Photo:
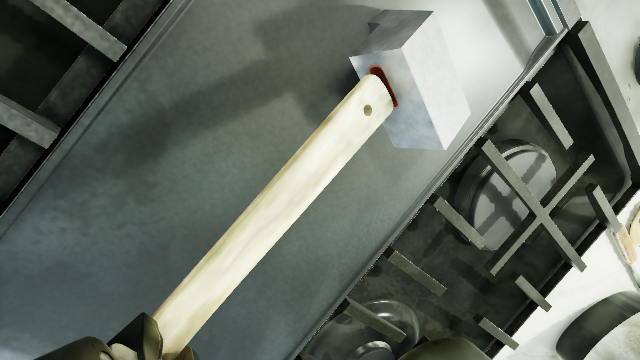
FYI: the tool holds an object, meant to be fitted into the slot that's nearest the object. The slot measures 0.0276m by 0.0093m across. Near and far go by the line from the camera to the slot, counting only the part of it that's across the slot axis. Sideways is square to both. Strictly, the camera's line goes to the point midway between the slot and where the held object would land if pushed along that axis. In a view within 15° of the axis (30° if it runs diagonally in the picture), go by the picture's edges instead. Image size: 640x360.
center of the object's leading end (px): (382, 89)
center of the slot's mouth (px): (384, 87)
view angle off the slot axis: 50 degrees
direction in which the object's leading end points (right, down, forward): [0.59, -0.70, 0.42]
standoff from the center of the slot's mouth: 3.2 mm
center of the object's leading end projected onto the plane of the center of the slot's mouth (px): (385, 85)
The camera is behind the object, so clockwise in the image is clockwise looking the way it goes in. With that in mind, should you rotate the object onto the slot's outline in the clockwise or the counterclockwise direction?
Rotate it in the clockwise direction.
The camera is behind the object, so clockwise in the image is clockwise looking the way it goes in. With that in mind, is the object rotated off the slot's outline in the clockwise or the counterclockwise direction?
It's rotated off in the counterclockwise direction.
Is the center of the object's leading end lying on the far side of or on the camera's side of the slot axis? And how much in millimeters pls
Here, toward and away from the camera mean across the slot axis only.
2.3 mm to the camera's side
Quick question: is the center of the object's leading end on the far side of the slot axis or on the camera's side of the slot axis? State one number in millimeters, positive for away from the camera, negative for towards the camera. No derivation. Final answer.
-2.3
